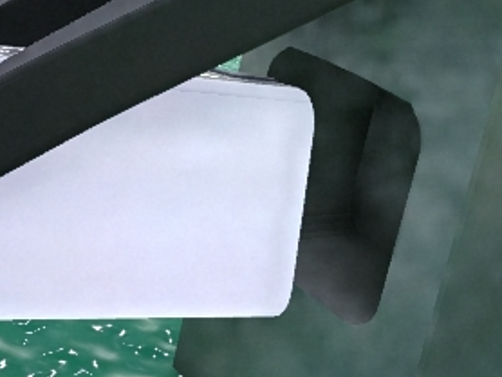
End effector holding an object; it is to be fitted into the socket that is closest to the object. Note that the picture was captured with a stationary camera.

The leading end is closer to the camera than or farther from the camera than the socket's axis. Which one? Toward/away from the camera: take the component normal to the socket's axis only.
Farther
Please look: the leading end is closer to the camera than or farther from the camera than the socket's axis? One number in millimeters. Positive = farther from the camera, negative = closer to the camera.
6.7
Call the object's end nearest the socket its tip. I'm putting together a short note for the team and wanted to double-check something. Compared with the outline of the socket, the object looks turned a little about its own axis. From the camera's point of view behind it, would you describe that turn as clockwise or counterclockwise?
Counterclockwise
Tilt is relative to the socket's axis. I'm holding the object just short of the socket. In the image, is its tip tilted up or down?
Down
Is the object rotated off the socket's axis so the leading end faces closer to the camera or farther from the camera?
Closer
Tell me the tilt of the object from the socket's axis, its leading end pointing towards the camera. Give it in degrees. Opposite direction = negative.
12
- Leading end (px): [251, 184]
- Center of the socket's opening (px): [319, 179]
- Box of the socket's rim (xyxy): [229, 36, 431, 340]
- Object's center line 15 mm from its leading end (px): [152, 179]
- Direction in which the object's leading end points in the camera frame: [0.88, 0.10, 0.46]
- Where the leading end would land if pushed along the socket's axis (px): [288, 182]
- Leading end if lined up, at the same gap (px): [282, 181]
